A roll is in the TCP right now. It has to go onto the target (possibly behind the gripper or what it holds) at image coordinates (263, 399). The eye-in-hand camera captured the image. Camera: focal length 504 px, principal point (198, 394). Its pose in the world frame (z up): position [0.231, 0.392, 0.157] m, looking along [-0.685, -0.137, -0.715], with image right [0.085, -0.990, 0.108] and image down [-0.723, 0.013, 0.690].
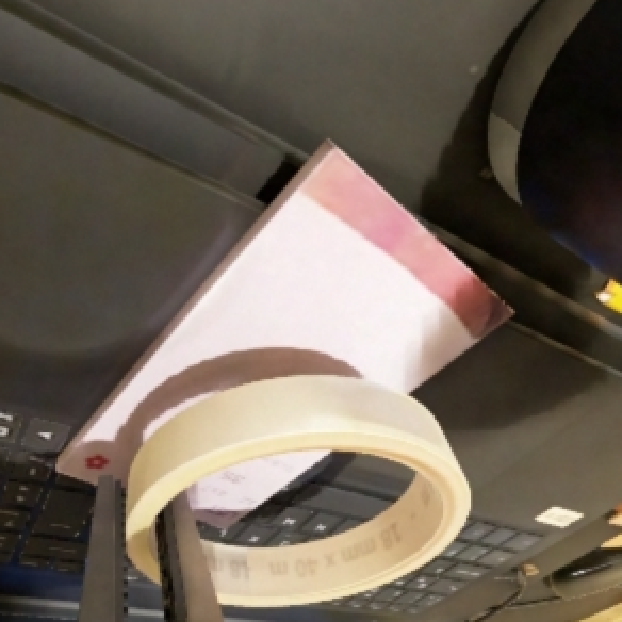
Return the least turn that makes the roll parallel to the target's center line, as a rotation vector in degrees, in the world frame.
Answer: [5, 0, 0]
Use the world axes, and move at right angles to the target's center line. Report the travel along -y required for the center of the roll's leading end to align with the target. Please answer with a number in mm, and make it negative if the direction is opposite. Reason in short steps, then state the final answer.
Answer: Move right ≈ 1.7 mm, along [0.36, -0.93, 0.00]
Move to the far side ≈ -12.3 mm, along [-0.93, -0.36, 0.00]
y: 1.7 × -0.93 + -12.3 × -0.36 = 2.8 mm
Final answer: -2.8
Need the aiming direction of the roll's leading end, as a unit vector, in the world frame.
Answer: [0.01, -0.09, -1.00]
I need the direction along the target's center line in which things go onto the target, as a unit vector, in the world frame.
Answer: [0.00, 0.00, -1.00]
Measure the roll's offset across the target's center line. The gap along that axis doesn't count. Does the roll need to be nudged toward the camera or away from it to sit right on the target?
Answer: Toward it
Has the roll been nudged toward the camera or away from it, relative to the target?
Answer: Away from it
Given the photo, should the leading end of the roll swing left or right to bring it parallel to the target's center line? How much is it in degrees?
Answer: Left, 5°
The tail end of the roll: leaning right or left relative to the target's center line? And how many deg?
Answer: Left, 5°
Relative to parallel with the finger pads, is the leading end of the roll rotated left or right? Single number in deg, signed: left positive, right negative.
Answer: -6
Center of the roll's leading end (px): (282, 484)
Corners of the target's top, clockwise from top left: (337, 139), (516, 314), (226, 530), (49, 472)
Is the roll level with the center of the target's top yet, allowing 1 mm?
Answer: No
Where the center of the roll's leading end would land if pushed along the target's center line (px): (265, 424)
